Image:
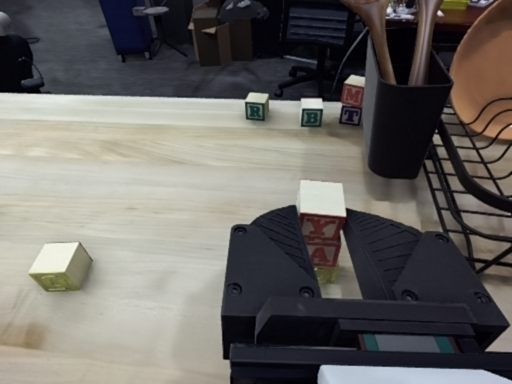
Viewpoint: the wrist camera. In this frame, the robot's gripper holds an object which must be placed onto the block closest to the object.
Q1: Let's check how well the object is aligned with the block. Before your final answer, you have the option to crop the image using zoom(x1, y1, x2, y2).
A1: zoom(260, 160, 360, 260)
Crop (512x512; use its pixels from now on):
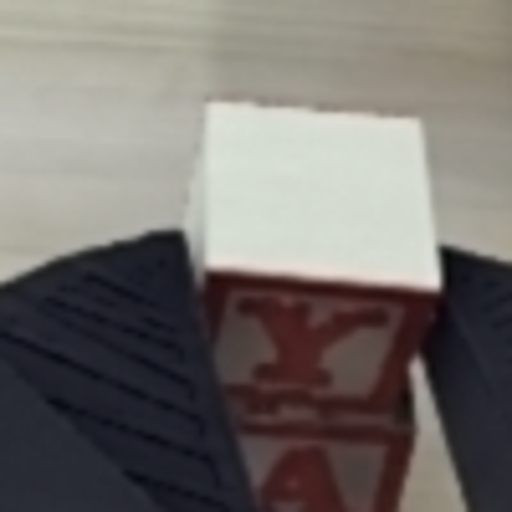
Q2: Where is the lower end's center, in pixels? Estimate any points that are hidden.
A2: (280, 318)
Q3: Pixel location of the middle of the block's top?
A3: (306, 341)
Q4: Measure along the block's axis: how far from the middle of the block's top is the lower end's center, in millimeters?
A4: 3.1 mm
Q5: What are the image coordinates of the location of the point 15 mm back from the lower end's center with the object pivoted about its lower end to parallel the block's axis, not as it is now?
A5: (291, 247)
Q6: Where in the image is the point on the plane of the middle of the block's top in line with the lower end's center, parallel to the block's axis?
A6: (278, 332)
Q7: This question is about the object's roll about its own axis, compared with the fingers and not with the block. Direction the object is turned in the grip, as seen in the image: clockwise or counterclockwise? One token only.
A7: clockwise
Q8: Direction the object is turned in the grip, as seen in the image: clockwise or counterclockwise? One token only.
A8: clockwise
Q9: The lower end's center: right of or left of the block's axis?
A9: Left
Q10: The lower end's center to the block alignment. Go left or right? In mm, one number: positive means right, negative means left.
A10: 4.1
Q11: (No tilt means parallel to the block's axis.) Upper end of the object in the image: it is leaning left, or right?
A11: right
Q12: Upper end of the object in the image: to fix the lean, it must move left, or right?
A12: left
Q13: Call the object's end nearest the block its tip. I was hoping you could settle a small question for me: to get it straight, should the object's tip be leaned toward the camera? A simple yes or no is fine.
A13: Yes
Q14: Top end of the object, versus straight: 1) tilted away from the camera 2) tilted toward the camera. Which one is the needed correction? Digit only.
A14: 1
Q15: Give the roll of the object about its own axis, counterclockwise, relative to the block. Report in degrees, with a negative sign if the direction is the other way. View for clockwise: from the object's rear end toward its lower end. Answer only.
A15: 0.9
